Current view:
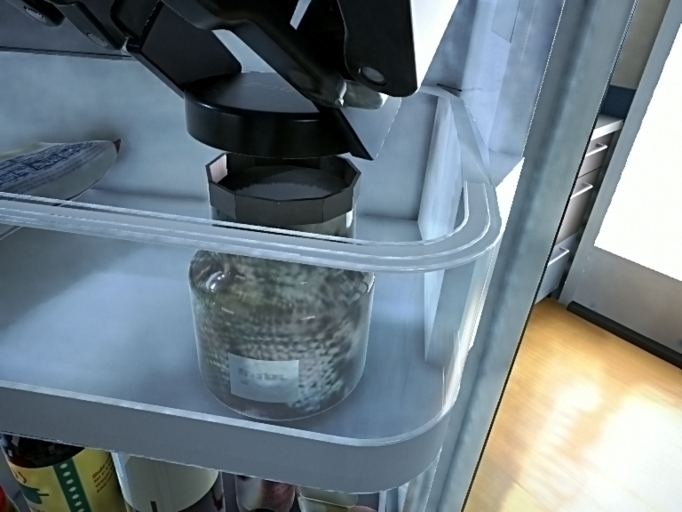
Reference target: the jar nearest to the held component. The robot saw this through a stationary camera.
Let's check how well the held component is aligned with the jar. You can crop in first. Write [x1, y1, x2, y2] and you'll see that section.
[130, 60, 400, 330]
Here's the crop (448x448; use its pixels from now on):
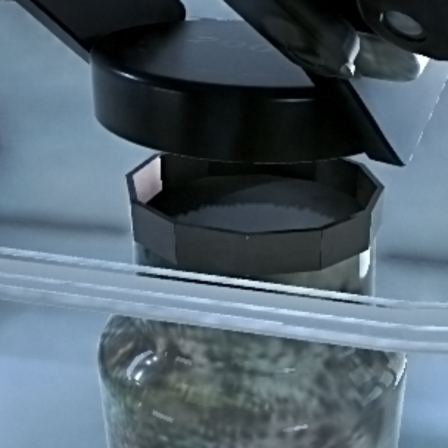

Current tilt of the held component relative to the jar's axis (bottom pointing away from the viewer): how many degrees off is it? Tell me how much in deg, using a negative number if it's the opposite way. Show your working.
Bottom at [253, 112]
10 mm back along its center line: [253, 59]
If it were straight, that would be at [254, 59]
The difference has a component of 0.1 px away from the viewer
At about 1.28 px/mm, that's 0.1 / 1.28 = 0.1 mm
Its top leans asin(0.1 / 10) = 1° that way, so its bottom points toward the viewer
Answer: -1

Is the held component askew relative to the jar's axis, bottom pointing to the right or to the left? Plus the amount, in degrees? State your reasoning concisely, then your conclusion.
Bottom at [253, 112]
10 mm back along its center line: [253, 59]
If it were straight, that would be at [254, 59]
The difference has a component of 0.2 px to the left
At about 5.42 px/mm, that's 0.2 / 5.42 = 0.0 mm
Its top leans asin(0.0 / 10) = 0° that way
Answer: 0 deg

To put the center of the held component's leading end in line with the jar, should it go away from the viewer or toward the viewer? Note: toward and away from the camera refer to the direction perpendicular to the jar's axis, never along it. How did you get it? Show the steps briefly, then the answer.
Bottom at [253, 112], jar at [256, 180]
Gap along the axis ≈ 14.4 mm
Pushed straight on, it lands at [252, 183]
Its miss has a component of 3.5 px toward the viewer
Scale that way ≈ 1.82 px/mm
Offset = 3.5 / 1.82 = 1.9 mm
Answer: away
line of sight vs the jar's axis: 69 deg
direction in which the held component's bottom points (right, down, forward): [-0.07, 0.86, 0.51]
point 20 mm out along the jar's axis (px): [257, 80]
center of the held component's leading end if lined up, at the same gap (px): [257, 109]
